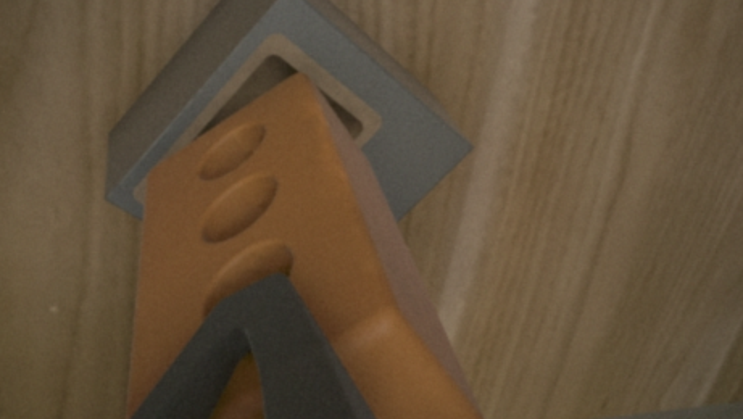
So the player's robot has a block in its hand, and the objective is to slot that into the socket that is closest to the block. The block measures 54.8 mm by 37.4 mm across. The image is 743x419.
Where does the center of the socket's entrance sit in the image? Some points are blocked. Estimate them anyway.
(259, 157)

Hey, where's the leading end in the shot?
(260, 165)

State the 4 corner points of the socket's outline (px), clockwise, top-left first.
(272, 50), (367, 126), (248, 250), (148, 190)

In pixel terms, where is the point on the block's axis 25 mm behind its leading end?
(267, 209)

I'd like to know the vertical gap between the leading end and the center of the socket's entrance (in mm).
5.5

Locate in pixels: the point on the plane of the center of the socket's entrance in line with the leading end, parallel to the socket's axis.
(257, 156)

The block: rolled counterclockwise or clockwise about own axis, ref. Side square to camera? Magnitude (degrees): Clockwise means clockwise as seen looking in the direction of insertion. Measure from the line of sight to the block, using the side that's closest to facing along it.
26.0° counterclockwise

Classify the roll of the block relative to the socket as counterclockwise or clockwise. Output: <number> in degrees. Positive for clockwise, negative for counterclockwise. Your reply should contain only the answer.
14.7

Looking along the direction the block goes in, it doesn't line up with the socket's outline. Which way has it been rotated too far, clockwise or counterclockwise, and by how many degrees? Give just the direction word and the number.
clockwise 14.7

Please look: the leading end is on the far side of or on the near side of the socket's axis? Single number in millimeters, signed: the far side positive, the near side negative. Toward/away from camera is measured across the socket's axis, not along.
-0.6

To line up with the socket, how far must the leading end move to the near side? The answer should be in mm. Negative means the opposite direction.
-0.6

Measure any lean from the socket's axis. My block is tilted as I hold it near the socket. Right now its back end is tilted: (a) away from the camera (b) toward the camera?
b

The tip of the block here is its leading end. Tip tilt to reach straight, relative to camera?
2.7° toward the camera.

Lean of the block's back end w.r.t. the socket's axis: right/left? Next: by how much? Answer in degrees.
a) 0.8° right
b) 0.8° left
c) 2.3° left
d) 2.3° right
c

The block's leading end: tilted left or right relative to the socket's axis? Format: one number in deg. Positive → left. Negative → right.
-2.3
